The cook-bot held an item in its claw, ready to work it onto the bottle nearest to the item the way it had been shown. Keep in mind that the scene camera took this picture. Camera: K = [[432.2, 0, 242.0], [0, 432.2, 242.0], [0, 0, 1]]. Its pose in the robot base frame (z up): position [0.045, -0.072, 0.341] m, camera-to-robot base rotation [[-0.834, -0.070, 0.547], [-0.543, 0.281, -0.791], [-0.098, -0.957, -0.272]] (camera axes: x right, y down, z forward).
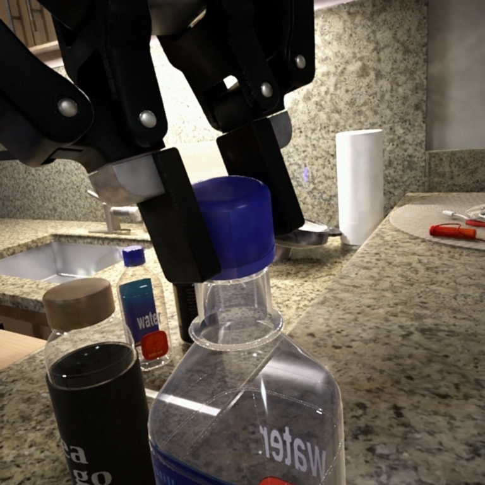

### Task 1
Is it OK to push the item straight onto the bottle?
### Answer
No. Swing the item's rear end 10 degrees away from the camera, pivoting on its bottom. Then push it straight on.
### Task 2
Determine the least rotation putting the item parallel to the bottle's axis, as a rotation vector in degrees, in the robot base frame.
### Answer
[9, 6, 0]
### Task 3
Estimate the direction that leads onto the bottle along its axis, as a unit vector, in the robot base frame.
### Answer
[0.00, 0.00, -1.00]
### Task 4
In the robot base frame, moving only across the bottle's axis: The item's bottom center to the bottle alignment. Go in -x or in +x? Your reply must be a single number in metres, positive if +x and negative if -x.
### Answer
0.000
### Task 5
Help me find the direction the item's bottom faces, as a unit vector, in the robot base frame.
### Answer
[0.10, -0.15, -0.98]
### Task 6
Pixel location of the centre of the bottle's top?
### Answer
(231, 271)
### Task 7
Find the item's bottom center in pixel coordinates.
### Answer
(228, 256)
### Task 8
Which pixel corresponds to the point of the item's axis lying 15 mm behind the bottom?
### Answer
(223, 214)
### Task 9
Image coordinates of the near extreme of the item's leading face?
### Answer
(231, 280)
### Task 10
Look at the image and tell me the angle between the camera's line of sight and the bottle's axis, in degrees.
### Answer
71
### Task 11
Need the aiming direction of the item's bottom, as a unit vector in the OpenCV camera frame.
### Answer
[0.10, 0.89, 0.44]
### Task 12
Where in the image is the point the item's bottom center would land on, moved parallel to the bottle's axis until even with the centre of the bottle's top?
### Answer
(230, 271)
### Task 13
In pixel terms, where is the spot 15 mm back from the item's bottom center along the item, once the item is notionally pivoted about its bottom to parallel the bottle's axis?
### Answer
(223, 211)
